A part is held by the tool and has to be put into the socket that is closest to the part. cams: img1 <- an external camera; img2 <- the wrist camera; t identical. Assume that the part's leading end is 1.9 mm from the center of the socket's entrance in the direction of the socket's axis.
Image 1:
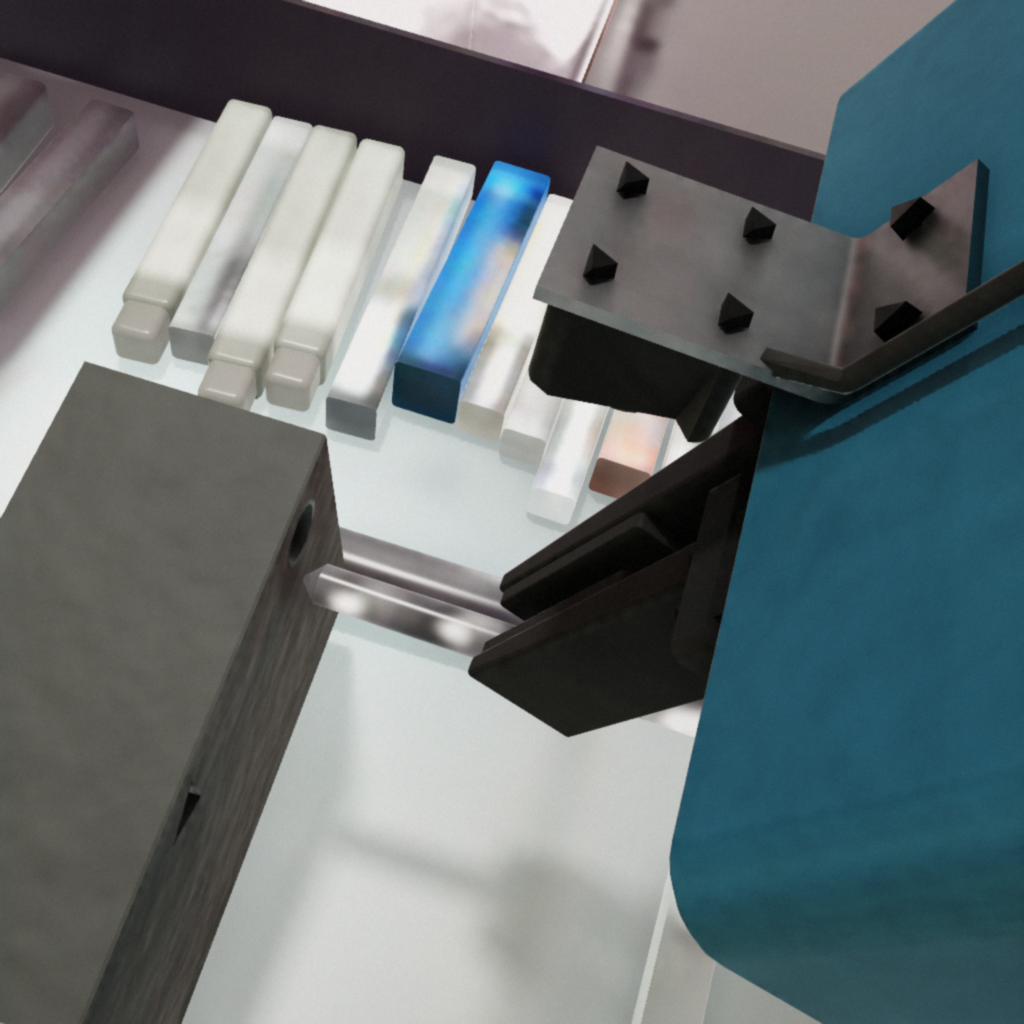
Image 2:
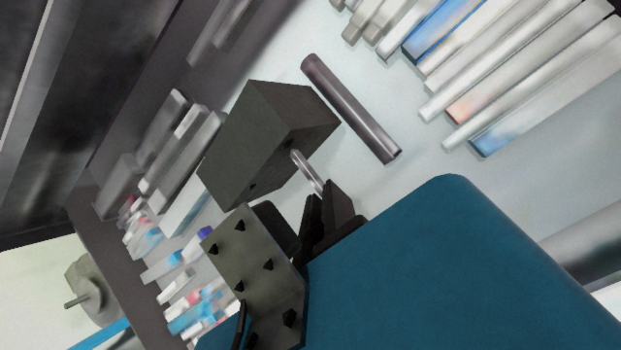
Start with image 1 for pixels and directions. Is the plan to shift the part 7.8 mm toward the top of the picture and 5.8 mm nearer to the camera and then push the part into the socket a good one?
Yes. It's already straight, so go ahead.
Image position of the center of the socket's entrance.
(301, 533)
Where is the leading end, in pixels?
(303, 578)
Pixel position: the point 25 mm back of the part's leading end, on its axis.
(429, 620)
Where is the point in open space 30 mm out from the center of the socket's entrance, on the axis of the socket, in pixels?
(456, 581)
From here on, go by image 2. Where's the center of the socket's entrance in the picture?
(287, 144)
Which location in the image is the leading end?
(291, 149)
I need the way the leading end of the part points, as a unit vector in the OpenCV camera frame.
[-0.60, -0.78, 0.16]
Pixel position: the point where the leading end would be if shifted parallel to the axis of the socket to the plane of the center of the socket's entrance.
(289, 147)
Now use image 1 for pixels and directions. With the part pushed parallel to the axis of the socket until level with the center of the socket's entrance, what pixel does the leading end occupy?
(294, 575)
